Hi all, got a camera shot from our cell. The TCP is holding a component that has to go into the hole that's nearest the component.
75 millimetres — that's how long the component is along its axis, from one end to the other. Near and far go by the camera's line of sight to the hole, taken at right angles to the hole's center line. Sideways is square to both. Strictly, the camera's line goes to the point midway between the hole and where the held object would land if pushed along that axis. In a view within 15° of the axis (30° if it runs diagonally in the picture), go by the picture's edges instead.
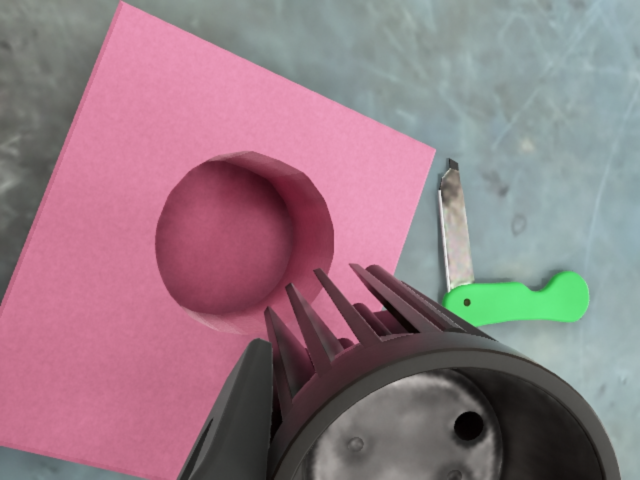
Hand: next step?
Tilt the component's rear end 10° up in the image and 9° farther from the camera, pivoting on its leading end. Move the component 16.7 mm up in the image and 25.5 mm closer to the camera. Then slide it straight in.
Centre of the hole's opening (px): (249, 243)
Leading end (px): (342, 350)
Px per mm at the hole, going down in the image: 3.9
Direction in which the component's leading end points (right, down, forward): [-0.15, -0.15, 0.98]
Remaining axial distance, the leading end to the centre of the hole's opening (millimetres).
Hard to tell from nearly end-on: about 15 to 33 mm. A look from the side would help.
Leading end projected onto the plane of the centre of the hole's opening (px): (313, 335)
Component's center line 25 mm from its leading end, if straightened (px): (389, 374)
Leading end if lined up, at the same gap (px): (271, 247)
